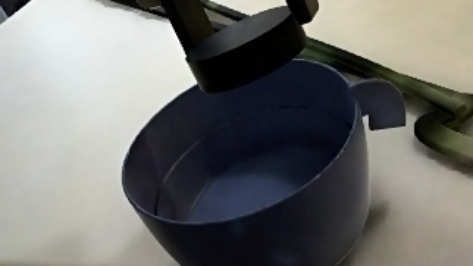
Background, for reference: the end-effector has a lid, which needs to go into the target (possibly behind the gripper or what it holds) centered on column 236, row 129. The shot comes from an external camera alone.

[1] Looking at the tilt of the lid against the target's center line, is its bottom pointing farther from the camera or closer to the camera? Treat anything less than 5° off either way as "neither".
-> closer
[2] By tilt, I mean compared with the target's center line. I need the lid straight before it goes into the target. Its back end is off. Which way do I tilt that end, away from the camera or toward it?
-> Toward the camera.
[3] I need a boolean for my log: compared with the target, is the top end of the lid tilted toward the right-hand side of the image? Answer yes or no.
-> no
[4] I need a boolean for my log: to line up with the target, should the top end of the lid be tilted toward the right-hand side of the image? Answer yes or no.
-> yes
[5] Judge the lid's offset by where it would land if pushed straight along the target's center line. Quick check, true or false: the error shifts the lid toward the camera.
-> False
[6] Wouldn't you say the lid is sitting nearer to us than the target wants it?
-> No
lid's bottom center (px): [254, 63]
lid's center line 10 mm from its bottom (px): [243, 42]
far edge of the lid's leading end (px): [248, 51]
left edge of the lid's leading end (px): [200, 89]
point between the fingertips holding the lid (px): [256, 40]
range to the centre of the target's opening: 23.7 cm
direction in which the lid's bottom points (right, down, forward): [0.42, 0.87, 0.24]
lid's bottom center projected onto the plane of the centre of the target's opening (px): [272, 110]
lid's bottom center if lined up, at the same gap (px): [216, 82]
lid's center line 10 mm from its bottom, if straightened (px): [246, 43]
